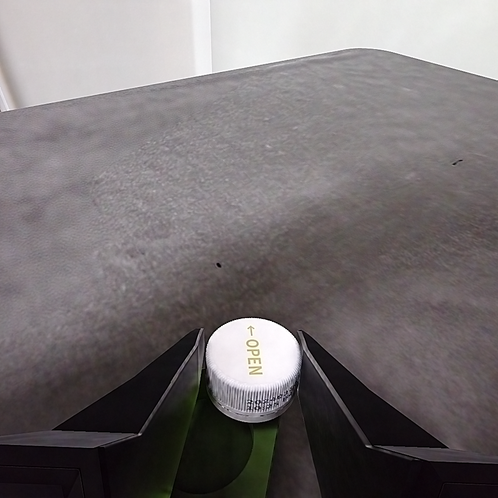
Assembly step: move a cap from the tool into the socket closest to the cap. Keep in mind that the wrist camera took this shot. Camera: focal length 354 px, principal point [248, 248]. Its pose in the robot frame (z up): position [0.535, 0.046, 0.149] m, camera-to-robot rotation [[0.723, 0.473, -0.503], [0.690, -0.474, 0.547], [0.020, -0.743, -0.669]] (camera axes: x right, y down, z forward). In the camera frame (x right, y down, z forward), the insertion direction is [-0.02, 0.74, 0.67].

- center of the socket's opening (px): [203, 434]
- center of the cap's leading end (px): [251, 381]
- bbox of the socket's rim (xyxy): [152, 386, 253, 494]
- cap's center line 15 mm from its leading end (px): [254, 348]
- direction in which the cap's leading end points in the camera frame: [-0.06, 0.86, 0.51]
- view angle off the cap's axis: 39°
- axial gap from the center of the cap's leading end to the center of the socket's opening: 5.7 mm
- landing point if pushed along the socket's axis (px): [250, 389]
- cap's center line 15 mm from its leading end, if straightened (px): [252, 356]
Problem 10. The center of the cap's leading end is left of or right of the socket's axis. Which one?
right
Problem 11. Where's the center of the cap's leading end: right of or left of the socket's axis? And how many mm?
right, 16.0 mm
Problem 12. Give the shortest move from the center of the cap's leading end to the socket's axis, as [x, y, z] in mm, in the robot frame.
[-0.5, -20.9, 0.0]
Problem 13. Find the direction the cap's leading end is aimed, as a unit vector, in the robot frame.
[0.11, -0.17, -0.98]
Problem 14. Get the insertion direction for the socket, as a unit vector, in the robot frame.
[0.00, 0.00, -1.00]
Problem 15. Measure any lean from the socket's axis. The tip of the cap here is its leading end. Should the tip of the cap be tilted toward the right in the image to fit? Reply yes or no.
yes
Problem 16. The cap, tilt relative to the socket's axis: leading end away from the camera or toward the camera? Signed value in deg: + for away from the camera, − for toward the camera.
-11
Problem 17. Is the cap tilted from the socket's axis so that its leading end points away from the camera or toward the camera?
toward
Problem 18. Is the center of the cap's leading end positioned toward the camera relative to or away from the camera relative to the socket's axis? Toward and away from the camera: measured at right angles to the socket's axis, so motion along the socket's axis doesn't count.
away
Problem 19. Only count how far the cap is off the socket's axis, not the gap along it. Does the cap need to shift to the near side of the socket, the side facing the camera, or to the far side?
near
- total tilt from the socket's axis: 12°
